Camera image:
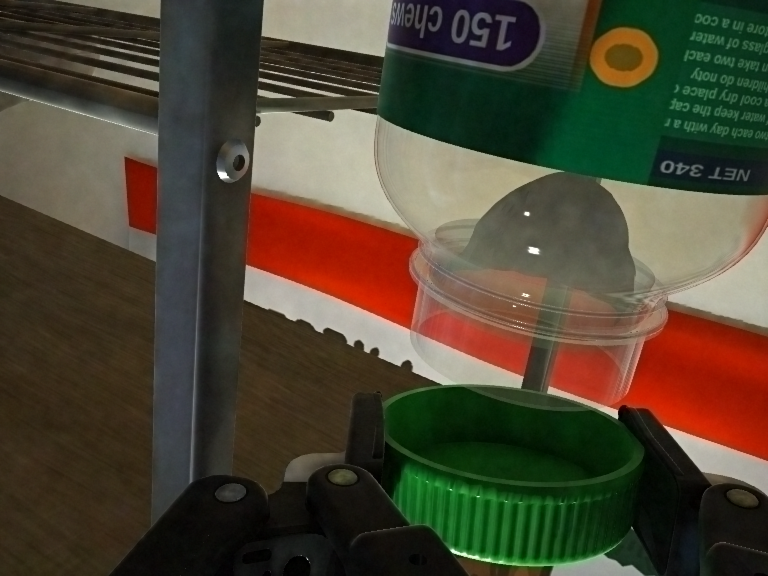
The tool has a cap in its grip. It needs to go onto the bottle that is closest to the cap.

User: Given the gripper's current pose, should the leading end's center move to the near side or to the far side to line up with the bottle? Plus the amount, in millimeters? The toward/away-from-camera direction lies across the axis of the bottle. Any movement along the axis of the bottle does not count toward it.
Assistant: Far side, 9.4 mm
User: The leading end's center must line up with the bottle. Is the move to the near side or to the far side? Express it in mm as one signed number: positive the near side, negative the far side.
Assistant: -9.4
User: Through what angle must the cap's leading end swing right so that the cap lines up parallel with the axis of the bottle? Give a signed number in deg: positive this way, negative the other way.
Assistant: 8
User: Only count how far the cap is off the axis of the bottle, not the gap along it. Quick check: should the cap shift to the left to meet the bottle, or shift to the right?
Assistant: It should shift to the left.
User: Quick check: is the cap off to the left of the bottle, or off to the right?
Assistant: It's off to the right.
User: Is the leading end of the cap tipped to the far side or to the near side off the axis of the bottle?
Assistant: Far side
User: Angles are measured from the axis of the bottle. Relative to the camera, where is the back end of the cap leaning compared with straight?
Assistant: Toward the camera
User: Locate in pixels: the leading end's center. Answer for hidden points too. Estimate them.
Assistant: (504, 426)
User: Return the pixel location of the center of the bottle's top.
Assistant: (517, 352)
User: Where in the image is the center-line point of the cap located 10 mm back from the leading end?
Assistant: (500, 468)
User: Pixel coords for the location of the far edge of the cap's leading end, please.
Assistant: (516, 387)
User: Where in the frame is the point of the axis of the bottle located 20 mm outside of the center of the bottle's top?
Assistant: (499, 427)
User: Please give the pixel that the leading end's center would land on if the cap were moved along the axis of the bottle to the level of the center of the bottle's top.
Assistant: (518, 371)
